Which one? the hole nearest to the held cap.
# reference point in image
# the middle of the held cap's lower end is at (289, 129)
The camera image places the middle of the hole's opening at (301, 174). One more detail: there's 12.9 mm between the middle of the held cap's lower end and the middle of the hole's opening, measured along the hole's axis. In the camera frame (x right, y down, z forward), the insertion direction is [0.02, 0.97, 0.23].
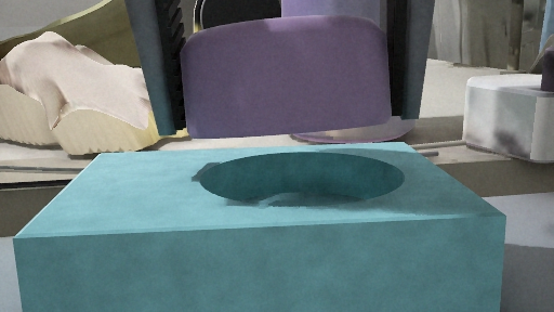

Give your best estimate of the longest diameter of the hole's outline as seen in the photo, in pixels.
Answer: 205
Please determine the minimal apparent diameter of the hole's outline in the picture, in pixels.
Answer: 54
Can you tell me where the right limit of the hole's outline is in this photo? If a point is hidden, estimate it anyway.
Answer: (403, 173)
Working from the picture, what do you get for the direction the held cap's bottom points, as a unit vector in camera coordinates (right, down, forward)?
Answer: [0.08, 0.99, 0.09]
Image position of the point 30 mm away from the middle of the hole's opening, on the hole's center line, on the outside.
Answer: (299, 66)
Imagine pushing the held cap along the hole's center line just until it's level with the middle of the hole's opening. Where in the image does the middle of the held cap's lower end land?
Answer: (290, 174)
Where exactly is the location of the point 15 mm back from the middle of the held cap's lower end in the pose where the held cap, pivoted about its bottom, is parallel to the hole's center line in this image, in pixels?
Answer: (288, 74)
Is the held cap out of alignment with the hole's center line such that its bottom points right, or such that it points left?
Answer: right
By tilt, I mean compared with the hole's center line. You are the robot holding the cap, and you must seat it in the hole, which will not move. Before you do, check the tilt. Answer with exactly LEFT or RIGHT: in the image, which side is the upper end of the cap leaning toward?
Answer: LEFT
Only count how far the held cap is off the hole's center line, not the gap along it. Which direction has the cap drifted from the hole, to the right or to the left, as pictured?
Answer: It has drifted to the left.
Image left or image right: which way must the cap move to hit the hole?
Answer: Image right
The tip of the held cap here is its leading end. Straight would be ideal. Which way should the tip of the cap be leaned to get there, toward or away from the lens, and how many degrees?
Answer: Away from the lens, 8°
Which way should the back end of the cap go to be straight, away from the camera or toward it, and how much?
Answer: Toward the camera, 8 degrees.
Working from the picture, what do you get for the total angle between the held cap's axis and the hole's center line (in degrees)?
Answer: 9
